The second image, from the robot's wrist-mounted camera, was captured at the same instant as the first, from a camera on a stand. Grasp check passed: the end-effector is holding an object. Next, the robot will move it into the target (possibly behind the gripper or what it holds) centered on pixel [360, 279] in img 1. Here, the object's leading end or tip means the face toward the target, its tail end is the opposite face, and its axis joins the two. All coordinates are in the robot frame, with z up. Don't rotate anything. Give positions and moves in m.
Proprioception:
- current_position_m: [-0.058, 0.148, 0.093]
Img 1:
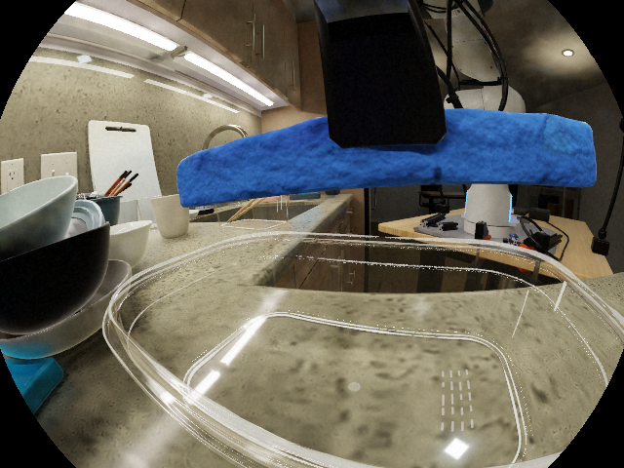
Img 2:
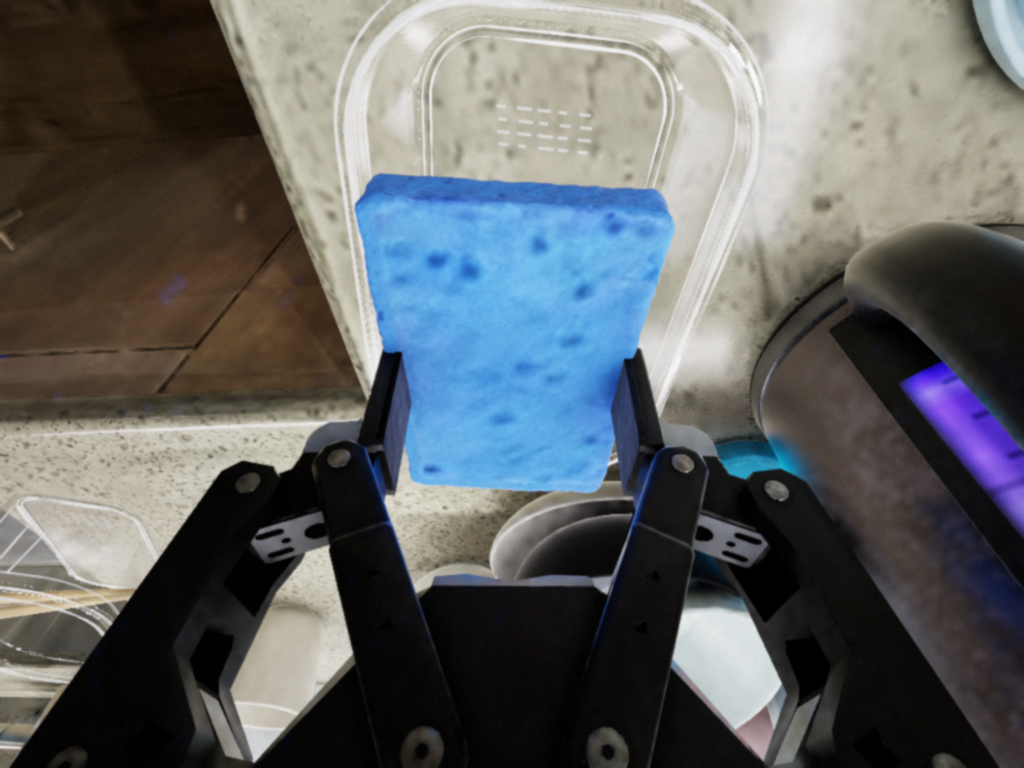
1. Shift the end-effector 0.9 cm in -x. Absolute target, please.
[-0.067, 0.148, 0.093]
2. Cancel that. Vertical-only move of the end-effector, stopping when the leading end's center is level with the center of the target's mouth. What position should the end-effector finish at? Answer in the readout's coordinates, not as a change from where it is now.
[-0.058, 0.148, 0.062]
